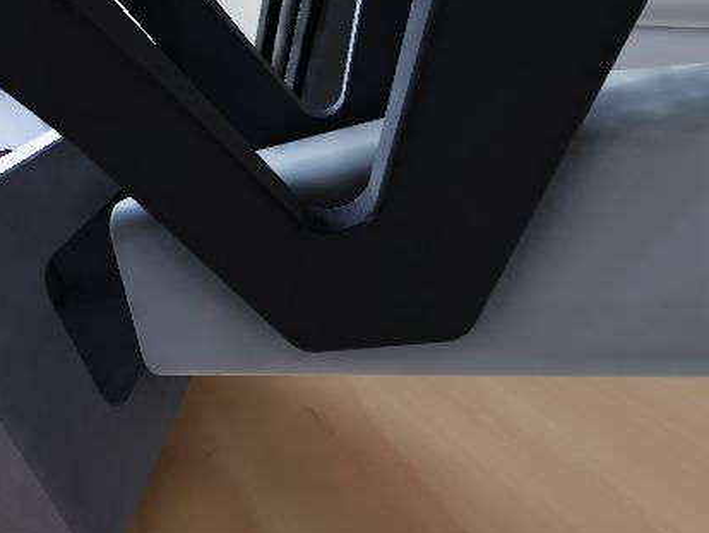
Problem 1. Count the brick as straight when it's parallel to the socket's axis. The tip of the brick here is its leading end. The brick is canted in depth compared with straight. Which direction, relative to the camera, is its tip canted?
Toward the camera

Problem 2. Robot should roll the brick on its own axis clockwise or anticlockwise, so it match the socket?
anticlockwise

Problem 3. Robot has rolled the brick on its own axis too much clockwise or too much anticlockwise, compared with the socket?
clockwise

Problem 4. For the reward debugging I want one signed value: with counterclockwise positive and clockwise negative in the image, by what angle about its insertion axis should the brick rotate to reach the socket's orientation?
11°

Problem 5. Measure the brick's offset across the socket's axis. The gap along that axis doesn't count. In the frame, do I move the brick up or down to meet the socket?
down

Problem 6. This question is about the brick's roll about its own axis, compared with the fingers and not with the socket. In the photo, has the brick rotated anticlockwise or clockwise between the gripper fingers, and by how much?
It has rotated 11° clockwise between the fingers.

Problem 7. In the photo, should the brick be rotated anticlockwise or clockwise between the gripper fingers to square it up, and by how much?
It should be rotated 11° anticlockwise between the fingers.

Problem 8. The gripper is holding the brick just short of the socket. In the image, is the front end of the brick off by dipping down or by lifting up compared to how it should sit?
up

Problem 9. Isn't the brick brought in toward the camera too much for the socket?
No
